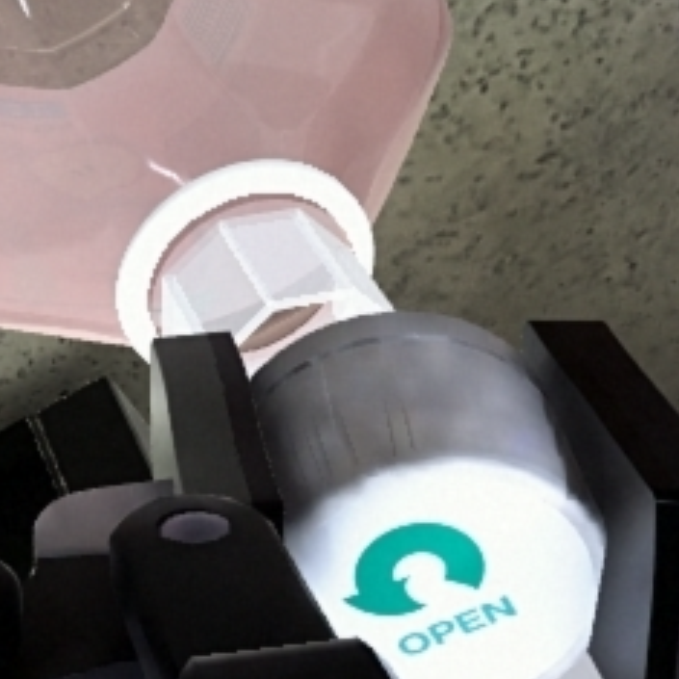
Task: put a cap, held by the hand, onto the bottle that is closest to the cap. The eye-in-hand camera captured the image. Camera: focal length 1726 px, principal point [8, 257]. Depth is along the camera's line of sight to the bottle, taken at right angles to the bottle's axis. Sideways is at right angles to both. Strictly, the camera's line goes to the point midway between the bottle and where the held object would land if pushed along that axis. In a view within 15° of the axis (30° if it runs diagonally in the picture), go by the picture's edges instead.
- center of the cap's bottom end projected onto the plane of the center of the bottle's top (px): [273, 279]
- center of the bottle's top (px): [306, 379]

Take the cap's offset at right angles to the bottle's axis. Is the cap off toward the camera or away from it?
toward

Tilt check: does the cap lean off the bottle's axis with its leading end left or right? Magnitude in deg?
11° right

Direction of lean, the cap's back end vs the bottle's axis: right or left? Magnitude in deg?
11° left

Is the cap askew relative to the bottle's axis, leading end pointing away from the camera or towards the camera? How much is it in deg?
9° away

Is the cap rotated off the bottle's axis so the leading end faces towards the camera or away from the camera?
away
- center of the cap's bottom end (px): [385, 450]
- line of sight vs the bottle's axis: 44°
